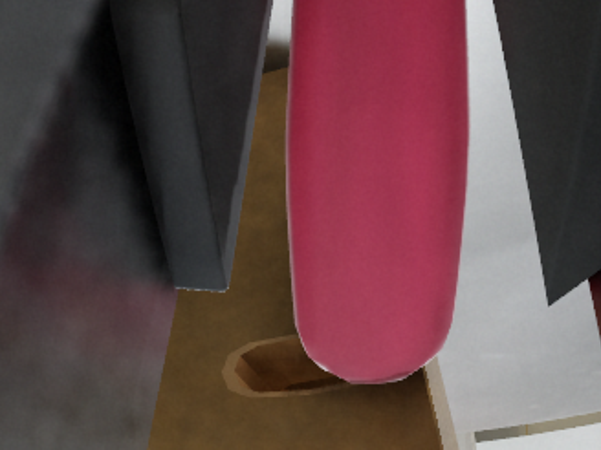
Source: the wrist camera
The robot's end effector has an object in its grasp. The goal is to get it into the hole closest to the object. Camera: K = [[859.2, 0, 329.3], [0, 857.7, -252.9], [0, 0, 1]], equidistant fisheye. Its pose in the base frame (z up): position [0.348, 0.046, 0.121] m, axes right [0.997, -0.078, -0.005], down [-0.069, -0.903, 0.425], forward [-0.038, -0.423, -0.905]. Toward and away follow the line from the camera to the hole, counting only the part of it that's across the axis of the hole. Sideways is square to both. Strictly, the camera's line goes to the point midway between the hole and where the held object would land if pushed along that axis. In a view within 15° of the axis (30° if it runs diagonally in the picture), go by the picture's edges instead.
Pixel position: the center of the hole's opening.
(306, 362)

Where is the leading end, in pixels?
(373, 371)

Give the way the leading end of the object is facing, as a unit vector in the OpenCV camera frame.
[0.02, 0.96, 0.28]

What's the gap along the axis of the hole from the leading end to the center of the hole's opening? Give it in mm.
3 mm

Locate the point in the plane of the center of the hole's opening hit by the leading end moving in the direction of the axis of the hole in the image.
(379, 379)

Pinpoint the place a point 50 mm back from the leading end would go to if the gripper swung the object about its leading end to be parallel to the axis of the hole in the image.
(252, 180)

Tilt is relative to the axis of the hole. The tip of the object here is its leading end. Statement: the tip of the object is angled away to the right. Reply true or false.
false

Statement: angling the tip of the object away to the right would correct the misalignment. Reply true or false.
true

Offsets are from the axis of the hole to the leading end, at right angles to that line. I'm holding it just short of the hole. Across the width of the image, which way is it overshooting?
To the right.

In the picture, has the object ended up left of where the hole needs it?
No

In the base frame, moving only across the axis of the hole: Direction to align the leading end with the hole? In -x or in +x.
-x

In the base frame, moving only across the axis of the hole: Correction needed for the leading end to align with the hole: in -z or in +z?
-z

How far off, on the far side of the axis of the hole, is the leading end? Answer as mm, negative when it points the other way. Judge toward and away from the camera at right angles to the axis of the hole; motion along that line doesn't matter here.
-9

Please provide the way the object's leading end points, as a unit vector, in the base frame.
[-0.06, -0.99, 0.16]

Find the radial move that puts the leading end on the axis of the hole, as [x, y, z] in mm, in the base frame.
[-10.6, -2.1, -4.1]
